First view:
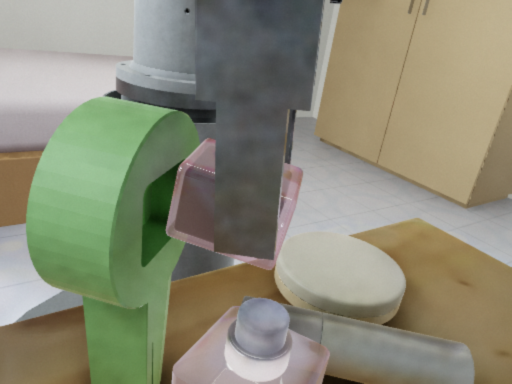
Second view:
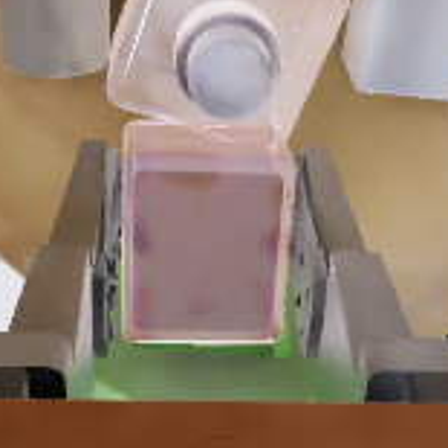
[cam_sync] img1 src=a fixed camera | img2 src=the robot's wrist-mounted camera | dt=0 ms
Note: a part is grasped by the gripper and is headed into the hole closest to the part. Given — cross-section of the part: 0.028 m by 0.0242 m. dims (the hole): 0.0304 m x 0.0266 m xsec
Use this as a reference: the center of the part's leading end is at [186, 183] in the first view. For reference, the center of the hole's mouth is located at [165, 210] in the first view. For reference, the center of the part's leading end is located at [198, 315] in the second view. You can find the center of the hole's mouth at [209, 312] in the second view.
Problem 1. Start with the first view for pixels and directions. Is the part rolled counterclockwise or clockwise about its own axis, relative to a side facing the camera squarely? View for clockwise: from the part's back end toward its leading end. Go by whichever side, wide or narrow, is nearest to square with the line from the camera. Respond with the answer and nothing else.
Counterclockwise
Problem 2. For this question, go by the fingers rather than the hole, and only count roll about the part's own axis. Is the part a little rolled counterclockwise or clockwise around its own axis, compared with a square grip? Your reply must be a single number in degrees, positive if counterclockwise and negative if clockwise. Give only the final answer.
3
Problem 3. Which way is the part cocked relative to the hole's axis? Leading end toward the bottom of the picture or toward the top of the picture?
Up
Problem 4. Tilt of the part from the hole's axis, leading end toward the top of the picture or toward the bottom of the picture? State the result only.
Up
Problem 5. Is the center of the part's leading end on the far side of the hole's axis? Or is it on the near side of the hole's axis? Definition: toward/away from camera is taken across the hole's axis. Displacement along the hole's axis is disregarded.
Near side
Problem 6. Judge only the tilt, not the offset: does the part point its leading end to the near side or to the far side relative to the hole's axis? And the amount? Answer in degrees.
Near side, 7 degrees
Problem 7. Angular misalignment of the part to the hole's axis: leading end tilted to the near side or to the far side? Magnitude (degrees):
Near side, 7 degrees
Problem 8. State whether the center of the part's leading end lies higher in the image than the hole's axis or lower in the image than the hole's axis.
Higher
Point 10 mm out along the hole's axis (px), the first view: [195, 217]
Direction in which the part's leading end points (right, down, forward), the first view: [-0.95, -0.32, 0.05]
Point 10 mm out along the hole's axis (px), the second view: [215, 268]
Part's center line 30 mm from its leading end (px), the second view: [206, 157]
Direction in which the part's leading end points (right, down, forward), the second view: [-0.07, 0.91, 0.42]
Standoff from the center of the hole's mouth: 5.1 mm
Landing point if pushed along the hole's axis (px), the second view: [195, 338]
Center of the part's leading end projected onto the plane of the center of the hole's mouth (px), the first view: [171, 180]
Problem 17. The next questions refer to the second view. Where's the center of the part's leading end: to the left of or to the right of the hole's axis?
Left
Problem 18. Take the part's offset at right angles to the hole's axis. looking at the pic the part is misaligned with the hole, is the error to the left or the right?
to the left
